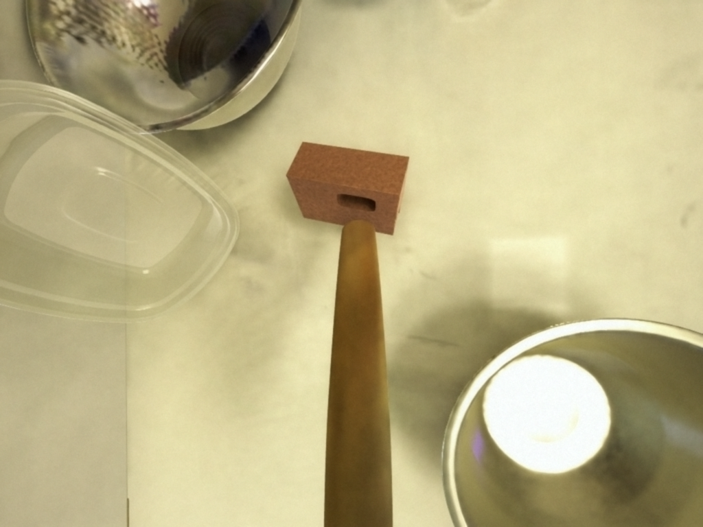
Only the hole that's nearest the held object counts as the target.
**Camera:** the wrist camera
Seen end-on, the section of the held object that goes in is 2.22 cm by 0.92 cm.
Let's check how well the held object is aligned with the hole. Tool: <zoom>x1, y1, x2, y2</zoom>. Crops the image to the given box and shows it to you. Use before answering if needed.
<zoom>230, 140, 440, 350</zoom>
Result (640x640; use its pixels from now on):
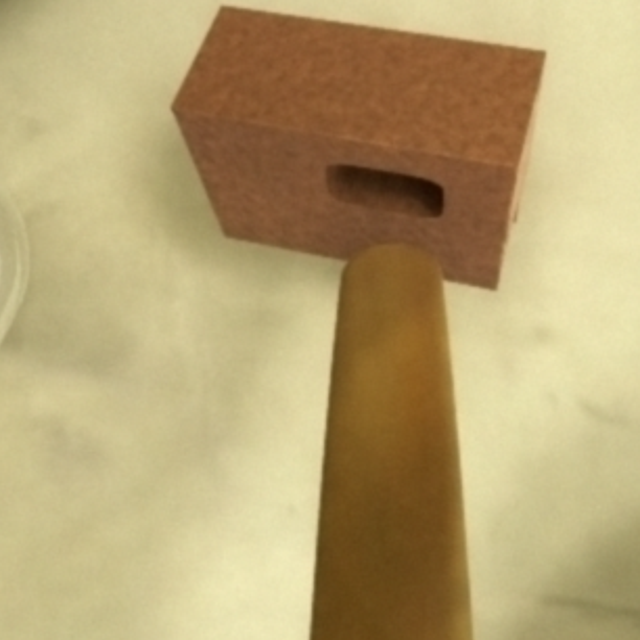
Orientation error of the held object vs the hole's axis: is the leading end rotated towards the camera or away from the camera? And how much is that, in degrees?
15° away
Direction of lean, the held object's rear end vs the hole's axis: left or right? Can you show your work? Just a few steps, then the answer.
Leading end at (391,259)
50 mm back along its center line: (391,466)
If it were straight, that would be at (323,480)
The difference has a component of 57.1 px right
At about 5.58 px/mm, that's 57.1 / 5.58 = 10.2 mm
Its rear end leans asin(10.2 / 50) = 12° that way, so its leading end points left
Answer: Right
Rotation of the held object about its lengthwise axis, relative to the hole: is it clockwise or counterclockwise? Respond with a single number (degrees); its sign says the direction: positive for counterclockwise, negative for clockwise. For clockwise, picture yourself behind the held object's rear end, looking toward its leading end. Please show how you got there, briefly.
Across its leading end, its midline runs from (357,260) to (426,258)
Matched to the hole, that would run from (357,259) to (426,259)
So it's rolled about 2° counterclockwise
Answer: 2
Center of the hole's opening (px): (384,191)
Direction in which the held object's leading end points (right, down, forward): [0.02, -0.81, 0.59]
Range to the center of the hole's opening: 16.7 cm
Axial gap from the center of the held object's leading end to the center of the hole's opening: 15.9 mm
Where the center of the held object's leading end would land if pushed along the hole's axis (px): (410,200)
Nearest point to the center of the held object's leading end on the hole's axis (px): (364,250)
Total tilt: 19°
